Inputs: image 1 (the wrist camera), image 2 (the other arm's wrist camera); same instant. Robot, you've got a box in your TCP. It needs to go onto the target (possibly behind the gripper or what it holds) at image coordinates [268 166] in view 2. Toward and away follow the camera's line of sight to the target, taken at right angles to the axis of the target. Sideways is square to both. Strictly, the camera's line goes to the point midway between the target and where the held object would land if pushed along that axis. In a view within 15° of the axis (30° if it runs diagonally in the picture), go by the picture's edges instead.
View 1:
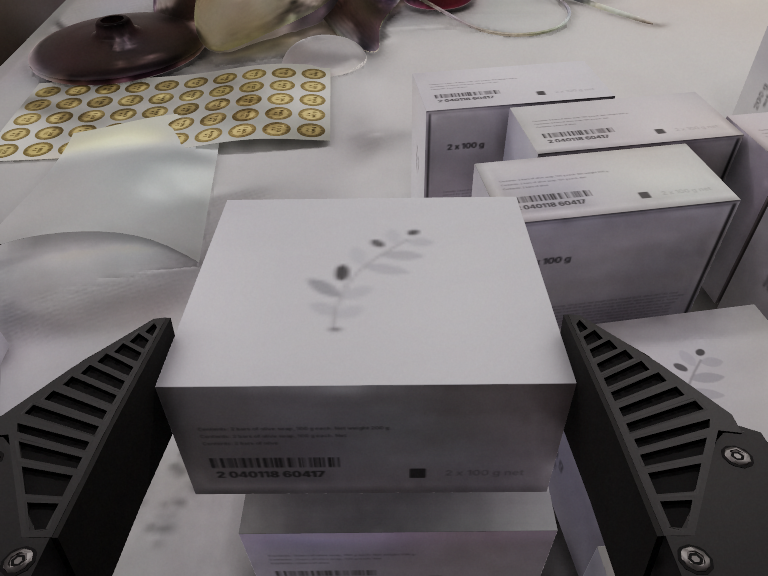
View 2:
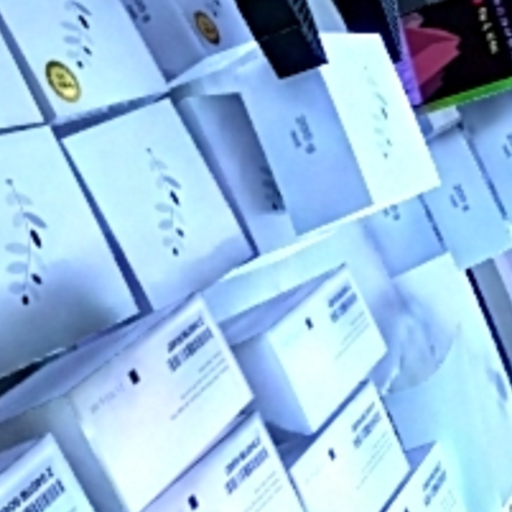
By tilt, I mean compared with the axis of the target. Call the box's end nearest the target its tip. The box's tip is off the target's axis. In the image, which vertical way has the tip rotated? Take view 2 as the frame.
Up
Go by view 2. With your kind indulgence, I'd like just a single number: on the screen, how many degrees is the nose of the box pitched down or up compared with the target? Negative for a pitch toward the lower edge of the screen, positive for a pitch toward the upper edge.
+4°
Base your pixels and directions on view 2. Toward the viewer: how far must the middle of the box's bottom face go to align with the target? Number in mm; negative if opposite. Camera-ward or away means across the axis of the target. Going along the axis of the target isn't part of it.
+7.6
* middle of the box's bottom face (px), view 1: [372, 380]
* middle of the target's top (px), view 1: [395, 417]
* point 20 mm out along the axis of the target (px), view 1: [394, 384]
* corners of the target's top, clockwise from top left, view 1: [273, 332], [515, 328], [559, 531], [236, 535]
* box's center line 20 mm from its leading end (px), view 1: [371, 338]
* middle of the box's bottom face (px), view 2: [307, 145]
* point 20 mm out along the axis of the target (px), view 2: [297, 149]
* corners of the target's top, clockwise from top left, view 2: [186, 96], [274, 88], [340, 230], [260, 256]
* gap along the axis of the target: 22.7 mm
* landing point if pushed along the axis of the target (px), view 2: [274, 164]
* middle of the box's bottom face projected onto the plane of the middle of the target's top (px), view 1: [375, 418]
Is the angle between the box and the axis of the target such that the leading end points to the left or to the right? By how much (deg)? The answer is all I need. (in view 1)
1° left
